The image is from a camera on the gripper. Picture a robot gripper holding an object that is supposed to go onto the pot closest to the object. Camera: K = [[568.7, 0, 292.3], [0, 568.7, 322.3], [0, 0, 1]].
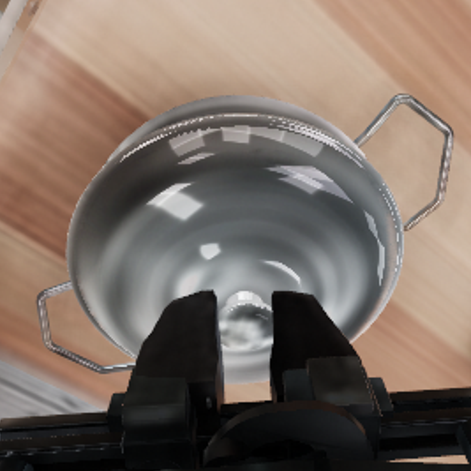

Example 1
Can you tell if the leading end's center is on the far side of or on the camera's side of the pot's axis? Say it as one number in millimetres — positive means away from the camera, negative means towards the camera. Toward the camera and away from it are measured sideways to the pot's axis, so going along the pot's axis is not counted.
-3.8
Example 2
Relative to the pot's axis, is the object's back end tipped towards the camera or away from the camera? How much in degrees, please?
away, 12.6 degrees
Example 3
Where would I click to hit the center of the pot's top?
(243, 259)
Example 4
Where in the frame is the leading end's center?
(241, 272)
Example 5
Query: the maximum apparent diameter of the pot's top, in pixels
312 px
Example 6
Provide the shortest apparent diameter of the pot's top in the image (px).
286 px
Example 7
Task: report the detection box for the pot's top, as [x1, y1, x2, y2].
[81, 95, 393, 382]
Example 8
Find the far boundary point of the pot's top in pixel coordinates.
(253, 383)
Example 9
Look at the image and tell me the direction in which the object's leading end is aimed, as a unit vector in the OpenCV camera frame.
[-0.13, -0.69, 0.71]
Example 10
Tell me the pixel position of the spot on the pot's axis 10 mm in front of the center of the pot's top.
(244, 274)
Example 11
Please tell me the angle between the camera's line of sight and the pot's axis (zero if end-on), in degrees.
25.1 degrees
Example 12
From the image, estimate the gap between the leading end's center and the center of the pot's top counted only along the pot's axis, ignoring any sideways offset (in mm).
16.7 mm
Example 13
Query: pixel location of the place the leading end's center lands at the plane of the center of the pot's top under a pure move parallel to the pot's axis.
(239, 248)
